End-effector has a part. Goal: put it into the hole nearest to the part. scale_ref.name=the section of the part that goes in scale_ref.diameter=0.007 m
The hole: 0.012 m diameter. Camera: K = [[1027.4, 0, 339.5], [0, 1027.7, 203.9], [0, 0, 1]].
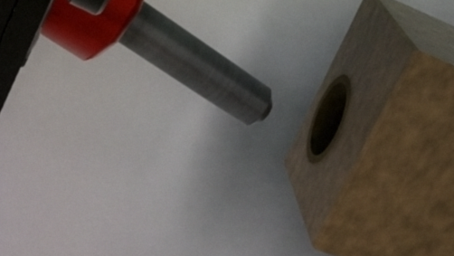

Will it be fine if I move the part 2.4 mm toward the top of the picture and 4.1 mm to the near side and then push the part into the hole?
No. Tilt the part's rear end 12° toward the bottom of the picture and 10° to the far side, pivoting on its leading end. Then make that move, and slide it straight in.
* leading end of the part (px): [264, 111]
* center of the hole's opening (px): [328, 118]
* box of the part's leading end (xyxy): [250, 92, 279, 130]
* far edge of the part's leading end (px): [256, 107]
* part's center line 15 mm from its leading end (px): [188, 59]
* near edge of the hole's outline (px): [340, 123]
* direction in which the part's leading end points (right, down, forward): [0.72, 0.46, 0.51]
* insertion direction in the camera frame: [0.88, 0.31, 0.36]
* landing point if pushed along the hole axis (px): [314, 130]
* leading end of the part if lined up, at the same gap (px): [276, 99]
